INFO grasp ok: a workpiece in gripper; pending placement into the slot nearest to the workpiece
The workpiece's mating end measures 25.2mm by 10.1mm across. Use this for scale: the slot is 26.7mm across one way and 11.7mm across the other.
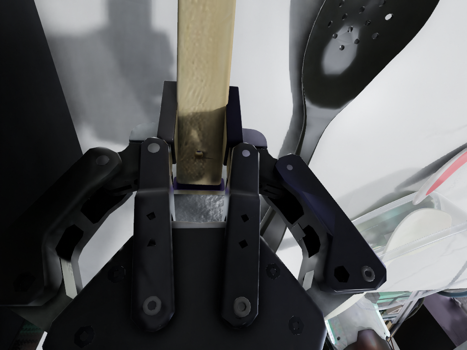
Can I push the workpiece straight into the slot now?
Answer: No. Tilt the workpiece's rear end 8.0° to the near side, pivoting on its leading end. Then push it straight in.
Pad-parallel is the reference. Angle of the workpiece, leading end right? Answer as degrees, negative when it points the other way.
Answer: -1.0
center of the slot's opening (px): (199, 183)
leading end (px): (199, 181)
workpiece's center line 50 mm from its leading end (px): (203, 92)
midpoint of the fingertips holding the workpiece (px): (201, 98)
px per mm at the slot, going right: 1.7
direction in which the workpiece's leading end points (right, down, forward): [-0.11, 0.89, 0.45]
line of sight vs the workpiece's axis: 61.0°
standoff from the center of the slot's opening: 1.2 mm
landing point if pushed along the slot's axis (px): (198, 183)
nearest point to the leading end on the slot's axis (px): (199, 181)
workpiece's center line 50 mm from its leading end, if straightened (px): (203, 96)
